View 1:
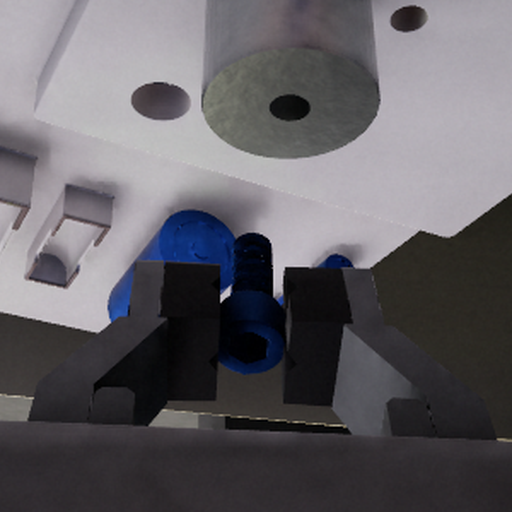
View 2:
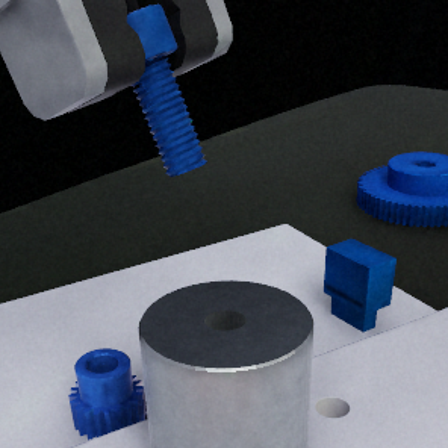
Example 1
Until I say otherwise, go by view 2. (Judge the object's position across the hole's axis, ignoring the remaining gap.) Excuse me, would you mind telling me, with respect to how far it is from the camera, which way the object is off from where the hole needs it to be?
Too near the camera
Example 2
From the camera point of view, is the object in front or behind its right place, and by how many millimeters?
In front, 5.3 mm
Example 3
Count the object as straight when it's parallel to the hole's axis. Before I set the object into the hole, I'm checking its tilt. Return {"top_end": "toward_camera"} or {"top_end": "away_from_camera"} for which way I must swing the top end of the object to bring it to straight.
{"top_end": "toward_camera"}
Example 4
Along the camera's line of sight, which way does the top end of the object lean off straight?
Away from the camera
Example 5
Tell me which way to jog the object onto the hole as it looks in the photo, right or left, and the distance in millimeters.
Right, 6.5 millimeters
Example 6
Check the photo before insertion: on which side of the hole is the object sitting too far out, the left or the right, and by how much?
The left, 6.5 mm
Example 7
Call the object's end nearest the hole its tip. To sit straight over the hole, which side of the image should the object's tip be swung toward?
Left
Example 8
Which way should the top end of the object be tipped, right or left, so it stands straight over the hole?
It should be tipped right.
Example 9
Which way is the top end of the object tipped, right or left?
It's tipped left.
